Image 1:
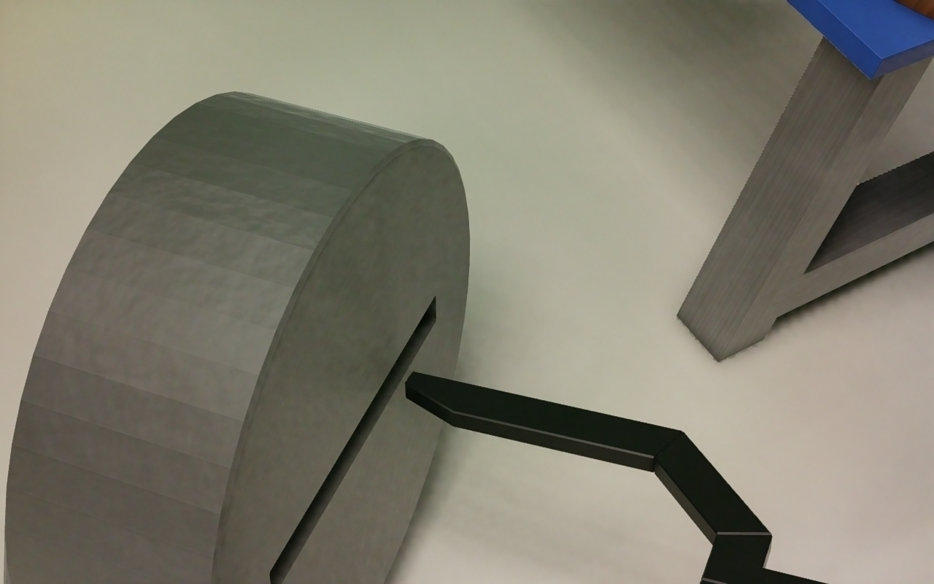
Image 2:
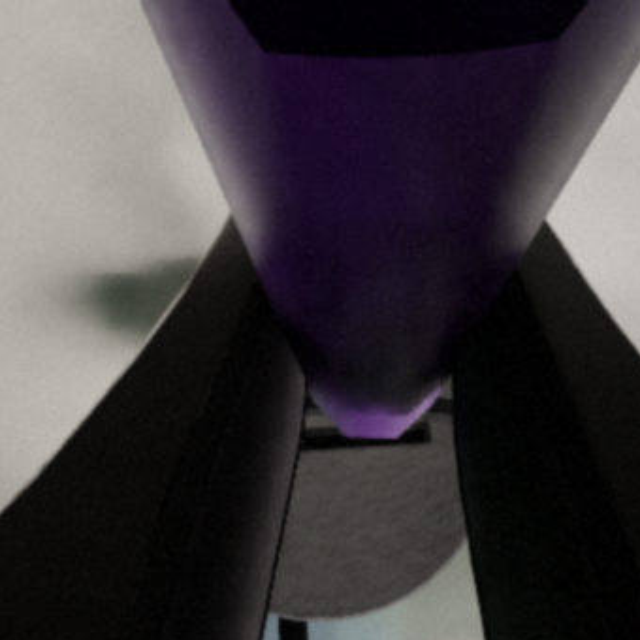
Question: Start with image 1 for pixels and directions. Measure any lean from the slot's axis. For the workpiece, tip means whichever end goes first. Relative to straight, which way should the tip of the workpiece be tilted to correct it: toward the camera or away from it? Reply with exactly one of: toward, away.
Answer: toward
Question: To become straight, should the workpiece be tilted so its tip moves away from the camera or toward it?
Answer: It should be tilted so its tip moves toward the camera.
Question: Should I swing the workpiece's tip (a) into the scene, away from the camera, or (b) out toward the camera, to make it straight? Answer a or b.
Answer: b
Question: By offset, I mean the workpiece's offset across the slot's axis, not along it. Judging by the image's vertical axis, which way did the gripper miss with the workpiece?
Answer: Down
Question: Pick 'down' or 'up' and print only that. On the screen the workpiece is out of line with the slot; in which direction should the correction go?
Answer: up
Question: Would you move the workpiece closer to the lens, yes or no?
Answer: No
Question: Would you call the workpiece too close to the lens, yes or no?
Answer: Yes
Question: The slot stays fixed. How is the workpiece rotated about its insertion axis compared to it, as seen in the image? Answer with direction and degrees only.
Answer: clockwise 6 degrees
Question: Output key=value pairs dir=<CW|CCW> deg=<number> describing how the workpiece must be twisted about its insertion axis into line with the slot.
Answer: dir=CCW deg=6
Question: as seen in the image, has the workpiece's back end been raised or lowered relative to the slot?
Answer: it's been raised.
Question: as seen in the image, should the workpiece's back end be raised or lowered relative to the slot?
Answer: it should be lowered.
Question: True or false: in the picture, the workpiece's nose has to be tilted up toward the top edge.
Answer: True
